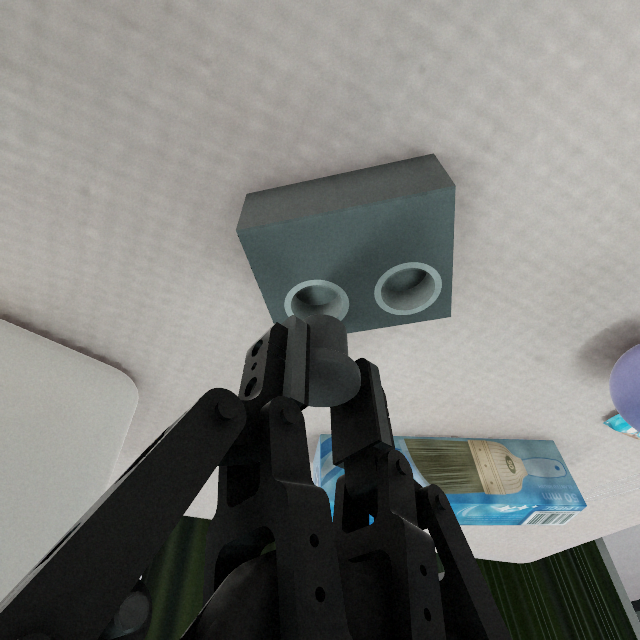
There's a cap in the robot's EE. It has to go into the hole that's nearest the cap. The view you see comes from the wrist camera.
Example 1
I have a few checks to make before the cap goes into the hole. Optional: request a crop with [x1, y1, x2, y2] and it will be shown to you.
[220, 240, 400, 420]
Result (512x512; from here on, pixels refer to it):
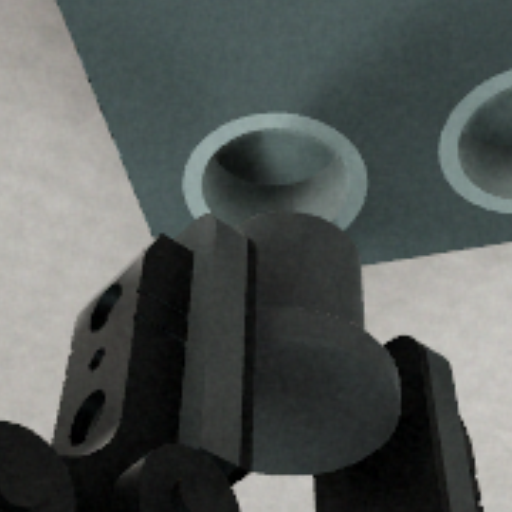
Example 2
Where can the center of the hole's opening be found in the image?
[275, 187]
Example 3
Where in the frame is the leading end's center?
[288, 258]
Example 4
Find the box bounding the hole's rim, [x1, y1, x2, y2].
[201, 128, 349, 240]
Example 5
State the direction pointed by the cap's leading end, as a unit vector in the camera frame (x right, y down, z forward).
[0.03, -0.71, 0.70]
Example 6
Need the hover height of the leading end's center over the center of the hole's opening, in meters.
0.0180
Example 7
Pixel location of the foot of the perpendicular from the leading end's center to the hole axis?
[276, 266]
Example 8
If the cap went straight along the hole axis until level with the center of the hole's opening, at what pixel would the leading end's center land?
[286, 179]
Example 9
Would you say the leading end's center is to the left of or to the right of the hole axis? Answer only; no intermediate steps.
Right
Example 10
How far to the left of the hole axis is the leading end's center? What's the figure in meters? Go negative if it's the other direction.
-0.0018
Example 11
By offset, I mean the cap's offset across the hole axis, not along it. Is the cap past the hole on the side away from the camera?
No
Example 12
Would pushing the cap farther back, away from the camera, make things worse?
No
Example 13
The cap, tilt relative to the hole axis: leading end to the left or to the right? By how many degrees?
3° right
